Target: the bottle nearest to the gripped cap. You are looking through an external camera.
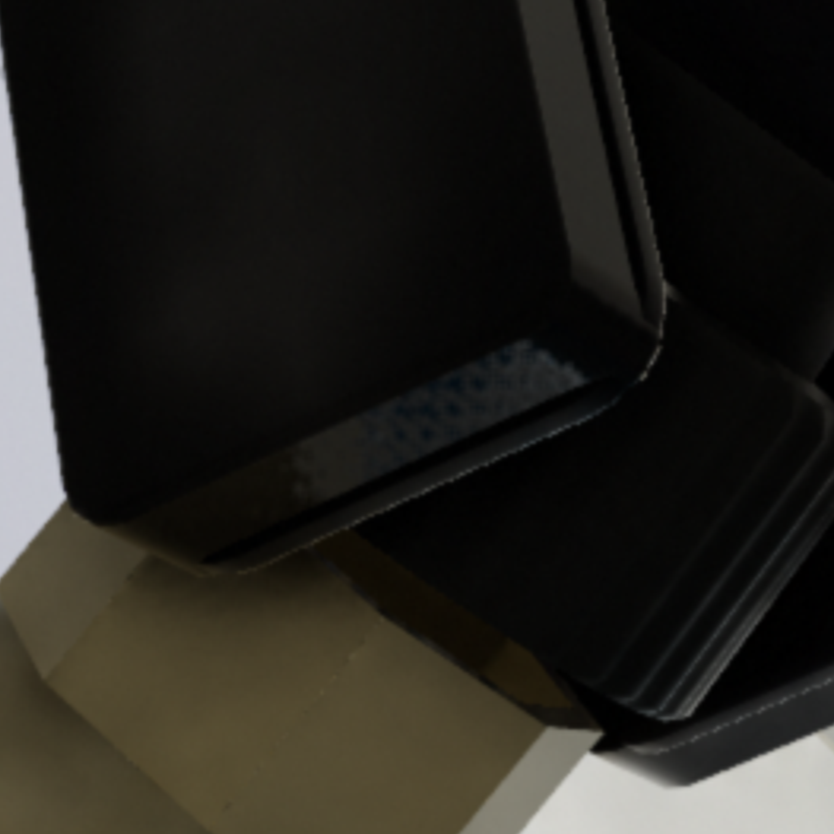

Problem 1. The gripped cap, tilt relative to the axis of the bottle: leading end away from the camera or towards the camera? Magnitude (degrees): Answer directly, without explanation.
towards, 2°

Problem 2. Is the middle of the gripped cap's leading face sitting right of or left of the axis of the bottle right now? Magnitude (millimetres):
left, 0.5 mm

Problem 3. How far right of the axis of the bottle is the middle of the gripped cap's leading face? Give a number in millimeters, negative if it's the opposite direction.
-0.5

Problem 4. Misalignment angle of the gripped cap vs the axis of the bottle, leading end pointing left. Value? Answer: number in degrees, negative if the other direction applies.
-3

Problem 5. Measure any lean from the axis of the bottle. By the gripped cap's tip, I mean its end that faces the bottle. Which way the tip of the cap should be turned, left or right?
It should be turned to the left.

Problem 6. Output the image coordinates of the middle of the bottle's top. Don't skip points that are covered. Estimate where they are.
[385, 560]

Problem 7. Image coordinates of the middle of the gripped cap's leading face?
[402, 519]

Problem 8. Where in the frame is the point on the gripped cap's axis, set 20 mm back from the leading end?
[704, 109]

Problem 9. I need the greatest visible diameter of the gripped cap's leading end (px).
696 px

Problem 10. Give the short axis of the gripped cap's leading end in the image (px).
73 px

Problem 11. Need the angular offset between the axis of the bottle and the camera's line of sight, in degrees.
82°

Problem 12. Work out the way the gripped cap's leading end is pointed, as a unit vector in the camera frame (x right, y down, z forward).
[-0.59, 0.80, 0.00]

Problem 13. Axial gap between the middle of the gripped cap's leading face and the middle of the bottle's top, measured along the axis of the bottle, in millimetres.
1.8 mm

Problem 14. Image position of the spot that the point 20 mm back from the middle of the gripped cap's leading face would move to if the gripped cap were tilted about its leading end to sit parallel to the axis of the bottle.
[725, 125]

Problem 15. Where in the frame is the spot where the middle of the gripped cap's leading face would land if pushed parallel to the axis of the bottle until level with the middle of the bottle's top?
[374, 553]
